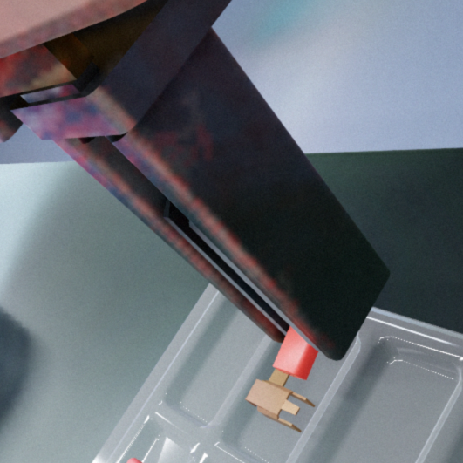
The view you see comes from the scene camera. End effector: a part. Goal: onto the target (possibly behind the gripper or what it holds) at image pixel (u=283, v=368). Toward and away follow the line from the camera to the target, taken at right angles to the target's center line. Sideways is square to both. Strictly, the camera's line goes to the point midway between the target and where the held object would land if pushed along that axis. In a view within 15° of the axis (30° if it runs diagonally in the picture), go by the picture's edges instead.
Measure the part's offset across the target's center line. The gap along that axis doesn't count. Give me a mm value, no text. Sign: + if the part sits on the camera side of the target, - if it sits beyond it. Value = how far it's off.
7.5
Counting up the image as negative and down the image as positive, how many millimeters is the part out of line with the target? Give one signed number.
-5.6 mm
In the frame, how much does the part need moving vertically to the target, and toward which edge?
5.6 mm, toward the bottom edge
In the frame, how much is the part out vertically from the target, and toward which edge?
5.6 mm, toward the top edge
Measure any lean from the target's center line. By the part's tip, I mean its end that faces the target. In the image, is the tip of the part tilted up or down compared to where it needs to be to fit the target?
up
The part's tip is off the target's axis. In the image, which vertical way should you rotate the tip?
Down
